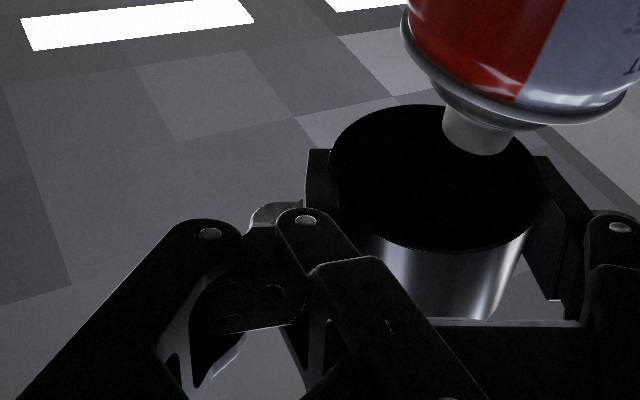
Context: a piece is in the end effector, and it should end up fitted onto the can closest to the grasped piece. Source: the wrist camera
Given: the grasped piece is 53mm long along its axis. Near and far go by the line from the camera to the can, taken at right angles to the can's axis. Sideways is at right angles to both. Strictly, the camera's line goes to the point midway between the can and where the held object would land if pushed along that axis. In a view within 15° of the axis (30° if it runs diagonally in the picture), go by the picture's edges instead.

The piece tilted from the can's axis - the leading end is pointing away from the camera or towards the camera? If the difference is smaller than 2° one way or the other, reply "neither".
Towards

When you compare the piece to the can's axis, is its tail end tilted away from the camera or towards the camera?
Away

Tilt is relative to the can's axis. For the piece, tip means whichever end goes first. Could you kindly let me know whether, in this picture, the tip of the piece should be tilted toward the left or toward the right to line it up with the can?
The tip should be tilted toward the right.

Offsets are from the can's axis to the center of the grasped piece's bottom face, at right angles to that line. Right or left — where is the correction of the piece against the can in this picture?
Right

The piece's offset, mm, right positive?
-5.3 mm

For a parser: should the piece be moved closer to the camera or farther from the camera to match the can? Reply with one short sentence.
It should be moved farther from the camera.

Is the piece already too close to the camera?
Yes

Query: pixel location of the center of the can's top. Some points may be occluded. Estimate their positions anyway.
[473, 134]

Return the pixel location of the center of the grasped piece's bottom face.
[434, 169]

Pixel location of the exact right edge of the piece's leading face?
[543, 202]

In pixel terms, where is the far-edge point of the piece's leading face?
[461, 109]

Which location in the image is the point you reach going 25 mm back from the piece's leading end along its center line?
[420, 235]

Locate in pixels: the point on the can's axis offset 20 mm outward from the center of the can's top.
[448, 191]

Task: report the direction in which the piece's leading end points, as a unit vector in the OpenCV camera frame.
[0.03, -0.69, -0.72]

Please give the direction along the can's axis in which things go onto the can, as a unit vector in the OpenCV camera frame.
[0.17, -0.69, -0.70]

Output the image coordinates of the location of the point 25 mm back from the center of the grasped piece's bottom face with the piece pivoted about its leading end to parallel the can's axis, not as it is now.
[407, 235]

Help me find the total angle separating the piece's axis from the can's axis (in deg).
8
